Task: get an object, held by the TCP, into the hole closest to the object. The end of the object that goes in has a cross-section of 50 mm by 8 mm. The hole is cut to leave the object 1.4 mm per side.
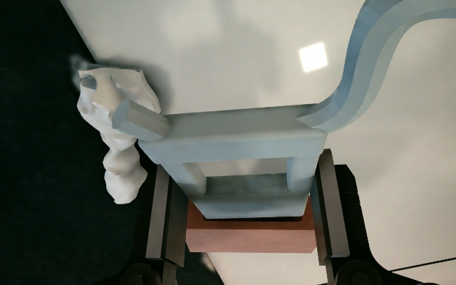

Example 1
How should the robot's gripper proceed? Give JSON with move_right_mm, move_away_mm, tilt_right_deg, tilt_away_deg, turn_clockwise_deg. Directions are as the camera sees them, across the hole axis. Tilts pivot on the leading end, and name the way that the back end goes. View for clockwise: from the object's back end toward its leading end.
{"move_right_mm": -0.9, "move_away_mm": 1.6, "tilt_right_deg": 6, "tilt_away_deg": 8, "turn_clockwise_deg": 0}

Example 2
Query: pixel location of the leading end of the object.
(253, 210)

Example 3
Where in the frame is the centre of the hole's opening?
(251, 211)

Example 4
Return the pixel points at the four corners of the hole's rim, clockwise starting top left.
(202, 201), (300, 202), (302, 221), (201, 220)

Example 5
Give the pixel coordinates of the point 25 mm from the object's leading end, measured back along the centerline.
(249, 195)

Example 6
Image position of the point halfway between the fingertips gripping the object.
(244, 172)

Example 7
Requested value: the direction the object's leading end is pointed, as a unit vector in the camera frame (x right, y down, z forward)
[0.14, 0.45, 0.88]

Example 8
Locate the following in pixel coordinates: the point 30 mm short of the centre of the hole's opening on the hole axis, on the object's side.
(255, 186)

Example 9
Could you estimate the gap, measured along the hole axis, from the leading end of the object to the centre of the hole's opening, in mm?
5.6

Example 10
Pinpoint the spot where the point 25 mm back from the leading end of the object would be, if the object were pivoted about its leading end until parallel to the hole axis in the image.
(256, 189)

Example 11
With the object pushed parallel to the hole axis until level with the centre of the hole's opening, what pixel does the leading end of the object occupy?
(252, 214)
